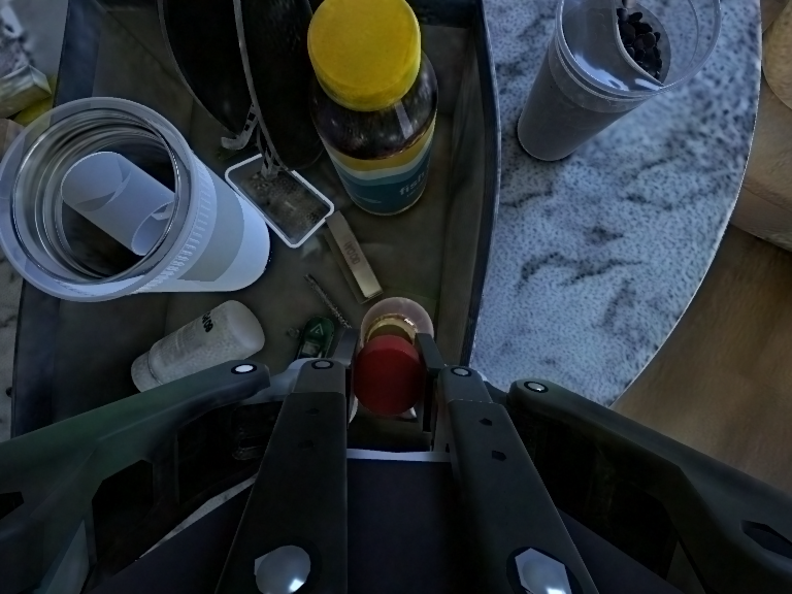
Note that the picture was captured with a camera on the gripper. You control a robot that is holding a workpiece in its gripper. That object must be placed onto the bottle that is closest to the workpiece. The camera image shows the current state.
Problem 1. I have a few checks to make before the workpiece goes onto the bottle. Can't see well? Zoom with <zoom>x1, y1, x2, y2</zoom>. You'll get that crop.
<zoom>290, 290, 440, 440</zoom>
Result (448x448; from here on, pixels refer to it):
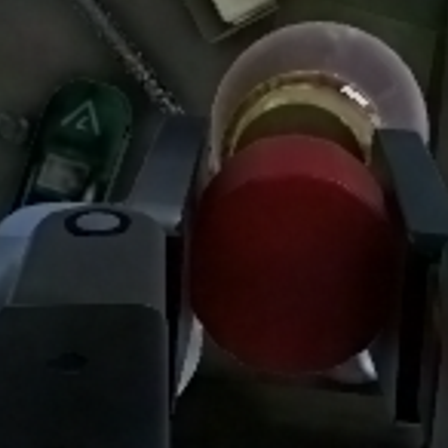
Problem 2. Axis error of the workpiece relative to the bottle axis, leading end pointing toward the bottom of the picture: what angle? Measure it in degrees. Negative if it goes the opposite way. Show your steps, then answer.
Leading end at (293, 224)
10 mm back along its center line: (293, 259)
If it were straight, that would be at (287, 238)
The difference has a component of 21.8 px toward the bottom of the picture
At about 8.82 px/mm, that's 21.8 / 8.82 = 2.5 mm
Its tail end leans asin(2.5 / 10) = 14° that way, so its leading end points toward the top of the picture
So: -14
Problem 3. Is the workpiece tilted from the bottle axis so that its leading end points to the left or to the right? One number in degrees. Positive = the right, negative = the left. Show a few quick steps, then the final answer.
Leading end at (293, 224)
10 mm back along its center line: (293, 259)
If it were straight, that would be at (287, 238)
The difference has a component of 6.0 px to the right
At about 8.71 px/mm, that's 6.0 / 8.71 = 0.7 mm
Its tail end leans asin(0.7 / 10) = 4° that way, so its leading end points to the left
So: -4
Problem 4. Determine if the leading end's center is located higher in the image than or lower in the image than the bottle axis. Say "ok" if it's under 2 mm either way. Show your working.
Leading end at (293, 224), bottle at (297, 170)
Gap along the axis ≈ 7.9 mm
Pushed straight on, it lands at (297, 214)
Its miss has a component of 44.6 px toward the bottom of the picture
Scale that way ≈ 7.57 px/mm
Offset = 44.6 / 7.57 = 5.9 mm
So: Lower
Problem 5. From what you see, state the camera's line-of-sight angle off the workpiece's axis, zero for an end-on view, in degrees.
23°
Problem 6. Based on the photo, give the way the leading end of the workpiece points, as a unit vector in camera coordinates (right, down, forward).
[-0.03, -0.20, 0.98]
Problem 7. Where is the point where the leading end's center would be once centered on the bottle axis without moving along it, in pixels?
(293, 176)
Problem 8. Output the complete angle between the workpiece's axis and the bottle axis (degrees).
15°
